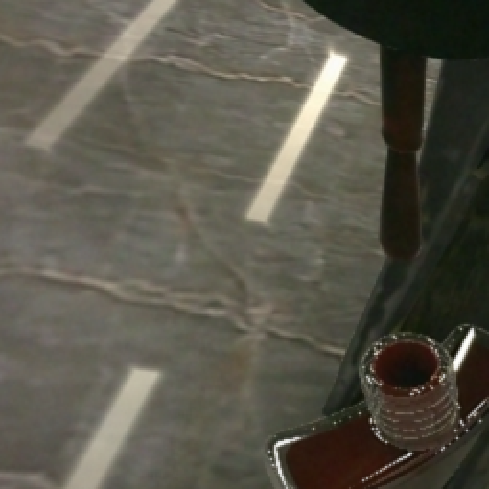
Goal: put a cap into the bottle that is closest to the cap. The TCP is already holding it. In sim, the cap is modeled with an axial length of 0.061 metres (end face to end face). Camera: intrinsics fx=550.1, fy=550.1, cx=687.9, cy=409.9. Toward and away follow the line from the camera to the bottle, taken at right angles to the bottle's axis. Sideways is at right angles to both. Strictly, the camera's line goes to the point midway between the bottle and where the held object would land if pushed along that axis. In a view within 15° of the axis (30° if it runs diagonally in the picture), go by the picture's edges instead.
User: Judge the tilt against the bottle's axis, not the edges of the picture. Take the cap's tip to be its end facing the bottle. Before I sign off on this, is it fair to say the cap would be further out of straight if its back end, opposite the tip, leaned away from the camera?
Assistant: Yes
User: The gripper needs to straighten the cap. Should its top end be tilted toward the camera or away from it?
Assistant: toward
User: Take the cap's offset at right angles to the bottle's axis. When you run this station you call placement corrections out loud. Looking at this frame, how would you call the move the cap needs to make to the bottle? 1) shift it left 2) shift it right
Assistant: 1
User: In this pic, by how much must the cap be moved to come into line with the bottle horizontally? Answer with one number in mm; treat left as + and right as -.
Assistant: +1.6 mm
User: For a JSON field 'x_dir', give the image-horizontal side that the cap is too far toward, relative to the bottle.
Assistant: right
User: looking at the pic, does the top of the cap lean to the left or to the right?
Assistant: right
